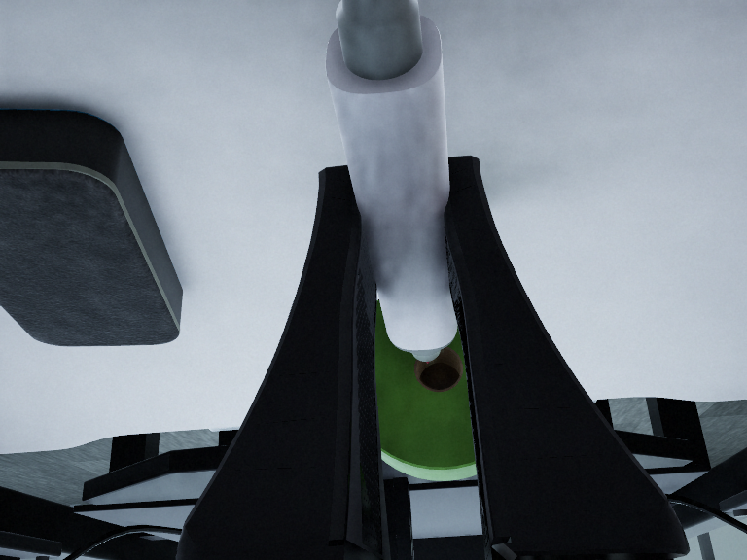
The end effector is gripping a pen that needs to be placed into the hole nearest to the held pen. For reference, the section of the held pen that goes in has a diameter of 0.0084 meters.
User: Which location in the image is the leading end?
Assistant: (428, 362)

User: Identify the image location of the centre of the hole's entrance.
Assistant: (438, 368)

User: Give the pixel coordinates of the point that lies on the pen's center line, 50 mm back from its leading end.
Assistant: (412, 254)

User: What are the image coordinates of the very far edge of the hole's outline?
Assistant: (436, 347)

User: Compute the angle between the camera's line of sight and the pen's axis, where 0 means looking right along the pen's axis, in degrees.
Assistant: 26°

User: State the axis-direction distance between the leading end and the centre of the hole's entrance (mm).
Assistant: 1.5 mm

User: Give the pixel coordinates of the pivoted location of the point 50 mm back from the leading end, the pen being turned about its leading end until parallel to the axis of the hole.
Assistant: (417, 281)

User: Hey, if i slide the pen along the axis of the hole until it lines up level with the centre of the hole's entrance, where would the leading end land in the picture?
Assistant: (428, 364)

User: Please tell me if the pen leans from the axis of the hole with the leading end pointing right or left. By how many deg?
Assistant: 0°

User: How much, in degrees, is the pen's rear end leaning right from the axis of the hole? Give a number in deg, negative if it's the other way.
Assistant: 0

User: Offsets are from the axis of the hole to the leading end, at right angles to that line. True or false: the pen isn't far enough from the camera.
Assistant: False

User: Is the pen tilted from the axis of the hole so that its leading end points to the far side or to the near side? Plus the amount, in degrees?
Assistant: near side, 7°
